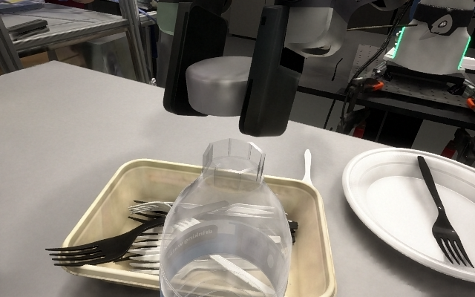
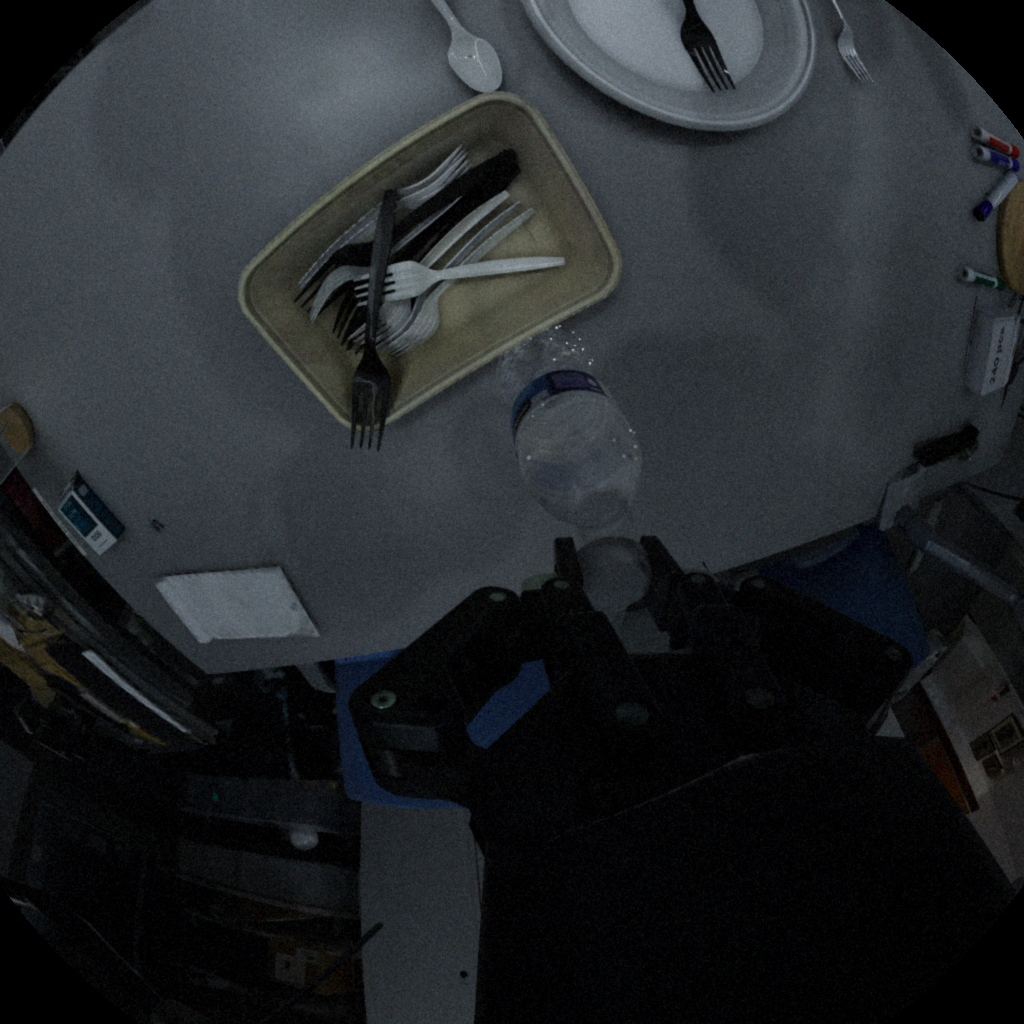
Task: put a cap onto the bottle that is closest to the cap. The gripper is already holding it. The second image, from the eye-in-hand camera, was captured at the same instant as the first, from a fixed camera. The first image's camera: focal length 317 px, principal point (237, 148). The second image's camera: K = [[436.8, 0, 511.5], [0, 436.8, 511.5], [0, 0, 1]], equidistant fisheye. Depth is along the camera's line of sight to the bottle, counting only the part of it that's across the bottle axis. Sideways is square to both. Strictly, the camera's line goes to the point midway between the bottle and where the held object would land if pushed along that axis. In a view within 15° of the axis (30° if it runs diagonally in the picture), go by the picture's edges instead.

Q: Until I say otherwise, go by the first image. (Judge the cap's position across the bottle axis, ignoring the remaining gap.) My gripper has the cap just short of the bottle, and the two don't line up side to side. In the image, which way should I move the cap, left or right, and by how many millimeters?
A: Right, 3.2 mm
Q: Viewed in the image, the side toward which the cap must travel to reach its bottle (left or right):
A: Right
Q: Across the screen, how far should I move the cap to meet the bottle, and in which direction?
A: 3.2 mm to the right
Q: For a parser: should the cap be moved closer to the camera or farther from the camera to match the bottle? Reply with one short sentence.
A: It should be moved closer to the camera.
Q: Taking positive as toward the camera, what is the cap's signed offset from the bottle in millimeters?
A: -3.8 mm
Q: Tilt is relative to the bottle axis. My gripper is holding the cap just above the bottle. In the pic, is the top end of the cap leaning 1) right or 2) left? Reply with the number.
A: 2
